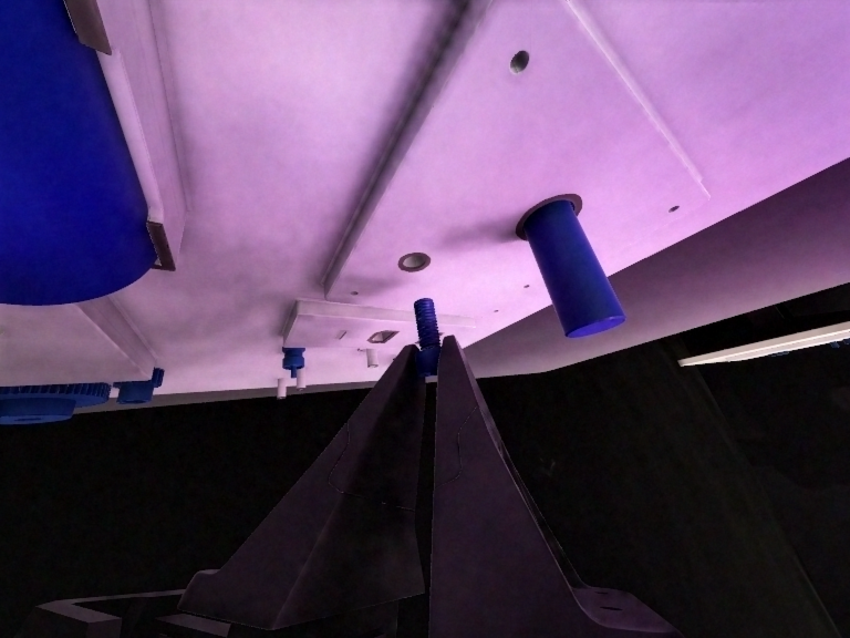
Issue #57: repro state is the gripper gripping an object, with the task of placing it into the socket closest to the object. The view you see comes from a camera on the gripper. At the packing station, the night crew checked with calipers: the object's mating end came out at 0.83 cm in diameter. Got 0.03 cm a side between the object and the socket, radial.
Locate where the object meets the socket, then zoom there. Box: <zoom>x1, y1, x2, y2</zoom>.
<zoom>350, 220, 530, 400</zoom>
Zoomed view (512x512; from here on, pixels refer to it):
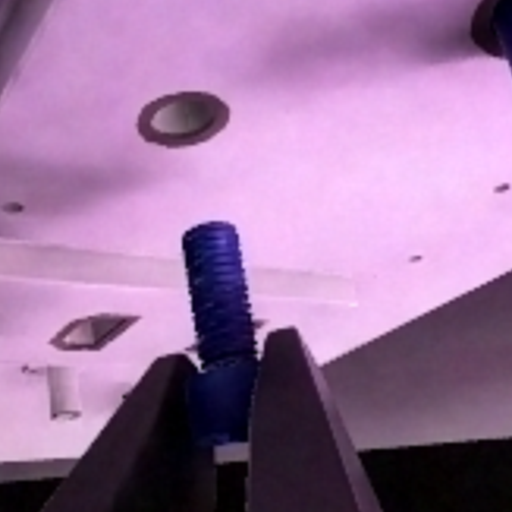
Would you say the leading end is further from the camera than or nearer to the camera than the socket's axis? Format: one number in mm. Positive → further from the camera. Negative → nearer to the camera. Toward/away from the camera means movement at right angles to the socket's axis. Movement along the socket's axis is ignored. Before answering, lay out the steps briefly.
Leading end at (209, 233), socket at (183, 120)
Gap along the axis ≈ 12.7 mm
Pushed straight in, it lands at (194, 155)
Its miss has a component of 36.5 px further from the camera
Scale that way ≈ 3.88 px/mm
Offset = 36.5 / 3.88 = 9.4 mm
Answer: 9.4
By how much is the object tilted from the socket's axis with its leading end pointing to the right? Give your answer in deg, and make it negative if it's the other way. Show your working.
Leading end at (209, 233)
20 mm back along its center line: (233, 372)
If it were straight, that would be at (234, 371)
The difference has a component of 2.1 px to the left
At about 7.65 px/mm, that's 2.1 / 7.65 = 0.3 mm
Its rear end leans asin(0.3 / 20) = 1° that way, so its leading end points to the right
Answer: 1
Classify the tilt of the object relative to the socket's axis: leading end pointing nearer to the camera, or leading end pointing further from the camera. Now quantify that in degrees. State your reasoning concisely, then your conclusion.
If it were straight, the object would be seen about 65° from end-on
It's seen about 66° from end-on
Its rear end leans 66 - 65 = 1° further from the camera, so its leading end points nearer to the camera
Answer: nearer, 1°
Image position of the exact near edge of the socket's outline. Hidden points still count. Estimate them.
(179, 101)
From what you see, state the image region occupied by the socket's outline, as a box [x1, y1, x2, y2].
[151, 100, 215, 139]
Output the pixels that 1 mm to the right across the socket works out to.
7.4
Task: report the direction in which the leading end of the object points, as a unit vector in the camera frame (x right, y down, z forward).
[-0.16, -0.93, 0.34]
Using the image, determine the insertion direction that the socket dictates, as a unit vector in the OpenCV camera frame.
[-0.17, -0.92, 0.37]
